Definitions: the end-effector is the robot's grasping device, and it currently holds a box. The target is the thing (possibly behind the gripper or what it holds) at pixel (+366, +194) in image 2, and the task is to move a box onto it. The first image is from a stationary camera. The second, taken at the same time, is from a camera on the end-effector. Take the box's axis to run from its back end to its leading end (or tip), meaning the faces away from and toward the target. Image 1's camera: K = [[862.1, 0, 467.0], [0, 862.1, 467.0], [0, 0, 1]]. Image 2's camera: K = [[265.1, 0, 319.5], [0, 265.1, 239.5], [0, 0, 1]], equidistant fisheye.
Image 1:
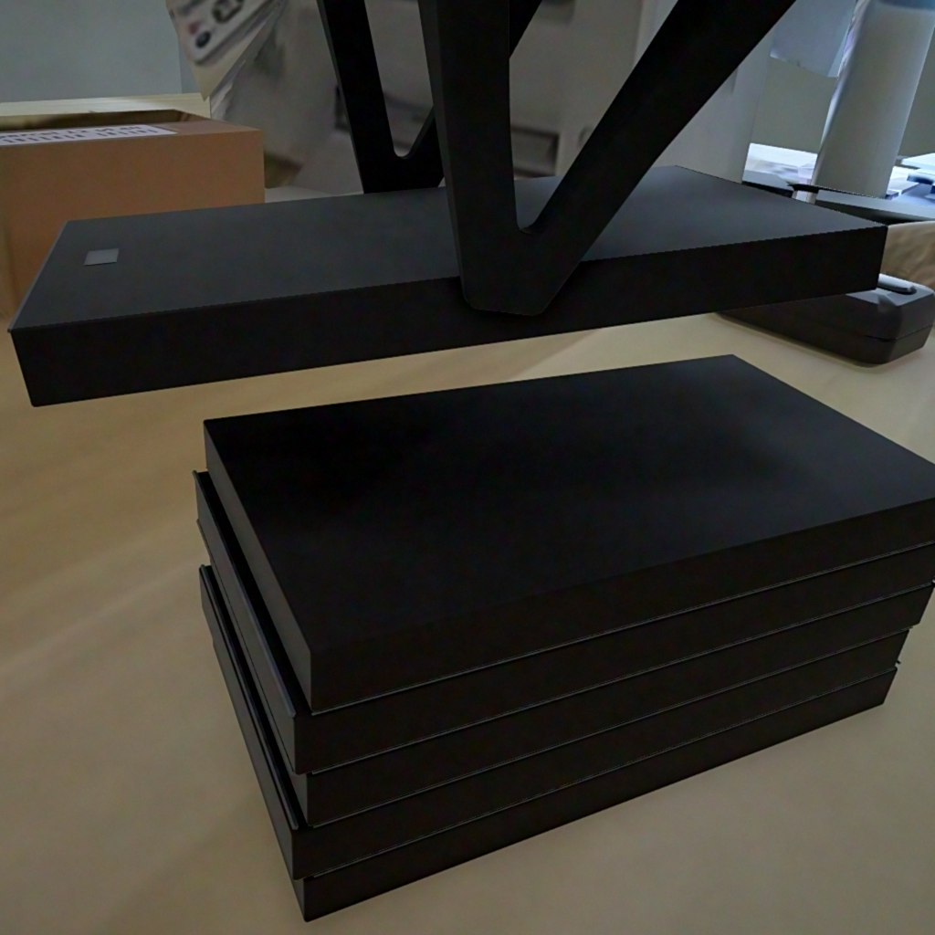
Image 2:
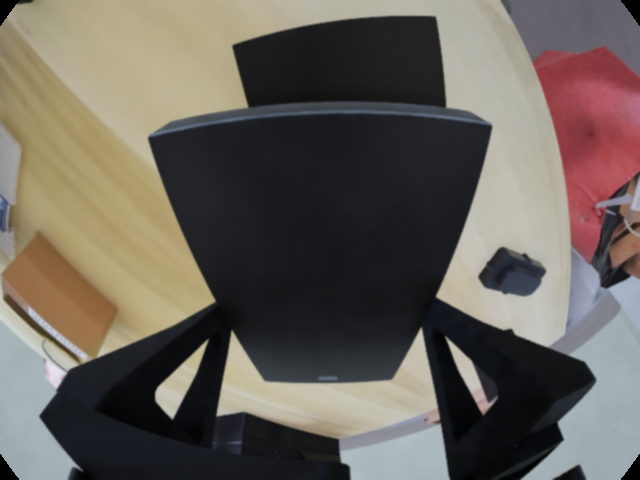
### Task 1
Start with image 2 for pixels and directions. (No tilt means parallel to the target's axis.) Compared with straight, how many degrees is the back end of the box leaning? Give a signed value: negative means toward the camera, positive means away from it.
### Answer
+5°
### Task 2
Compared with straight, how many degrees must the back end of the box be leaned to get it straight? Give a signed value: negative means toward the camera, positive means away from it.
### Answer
-5°
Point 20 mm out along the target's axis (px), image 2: [374, 214]
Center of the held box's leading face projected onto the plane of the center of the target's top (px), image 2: [322, 250]
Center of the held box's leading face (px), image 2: [325, 297]
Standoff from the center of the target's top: 35 mm
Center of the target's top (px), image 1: [591, 453]
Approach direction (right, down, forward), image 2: [-0.04, -0.57, 0.82]
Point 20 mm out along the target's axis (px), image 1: [604, 375]
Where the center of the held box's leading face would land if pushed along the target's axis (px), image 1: [434, 419]
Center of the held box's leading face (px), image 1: [443, 282]
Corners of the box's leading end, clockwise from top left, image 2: [170, 121], [470, 110], [390, 362], [266, 364]
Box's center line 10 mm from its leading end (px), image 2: [325, 315]
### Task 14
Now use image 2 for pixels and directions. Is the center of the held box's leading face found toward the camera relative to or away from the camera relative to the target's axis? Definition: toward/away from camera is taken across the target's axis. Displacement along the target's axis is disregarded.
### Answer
Away
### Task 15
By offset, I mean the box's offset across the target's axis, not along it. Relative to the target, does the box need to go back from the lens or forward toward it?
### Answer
Forward toward the lens, 28 mm.
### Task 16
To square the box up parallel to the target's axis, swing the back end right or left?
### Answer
Right
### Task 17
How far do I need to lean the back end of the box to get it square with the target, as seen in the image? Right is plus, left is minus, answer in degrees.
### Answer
4°
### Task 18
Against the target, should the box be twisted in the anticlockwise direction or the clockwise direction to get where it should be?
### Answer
anticlockwise
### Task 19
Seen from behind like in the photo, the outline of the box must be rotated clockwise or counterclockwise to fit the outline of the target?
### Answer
counterclockwise
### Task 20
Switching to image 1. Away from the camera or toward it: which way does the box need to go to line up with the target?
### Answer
toward
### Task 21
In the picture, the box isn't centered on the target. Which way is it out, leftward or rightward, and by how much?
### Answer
Leftward, 39 mm
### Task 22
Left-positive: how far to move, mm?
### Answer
-39 mm
